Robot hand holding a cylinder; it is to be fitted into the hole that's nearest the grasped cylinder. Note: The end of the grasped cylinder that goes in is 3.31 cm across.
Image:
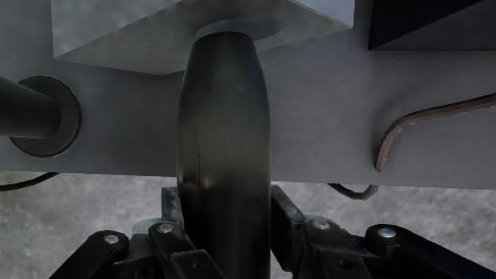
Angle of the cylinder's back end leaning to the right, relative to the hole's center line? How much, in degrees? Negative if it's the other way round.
1
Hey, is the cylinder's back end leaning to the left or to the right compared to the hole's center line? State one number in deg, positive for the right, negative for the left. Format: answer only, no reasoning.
1
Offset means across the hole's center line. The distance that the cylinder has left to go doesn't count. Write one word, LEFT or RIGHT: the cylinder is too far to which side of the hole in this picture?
LEFT
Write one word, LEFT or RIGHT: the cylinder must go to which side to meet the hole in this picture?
RIGHT
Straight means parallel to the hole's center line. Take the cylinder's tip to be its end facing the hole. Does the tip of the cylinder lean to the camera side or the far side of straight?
It leans to the far side, by 5°.
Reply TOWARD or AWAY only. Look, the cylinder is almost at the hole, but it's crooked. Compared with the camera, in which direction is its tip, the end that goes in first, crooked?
AWAY
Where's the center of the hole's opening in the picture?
[238, 31]
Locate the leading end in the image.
[222, 41]
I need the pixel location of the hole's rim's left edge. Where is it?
[196, 35]
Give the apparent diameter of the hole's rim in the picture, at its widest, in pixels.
86
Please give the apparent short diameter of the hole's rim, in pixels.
25
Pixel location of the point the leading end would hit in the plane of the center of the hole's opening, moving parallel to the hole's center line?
[222, 33]
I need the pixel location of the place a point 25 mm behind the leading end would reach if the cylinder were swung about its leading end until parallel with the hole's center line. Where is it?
[220, 103]
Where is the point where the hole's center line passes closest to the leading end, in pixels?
[238, 40]
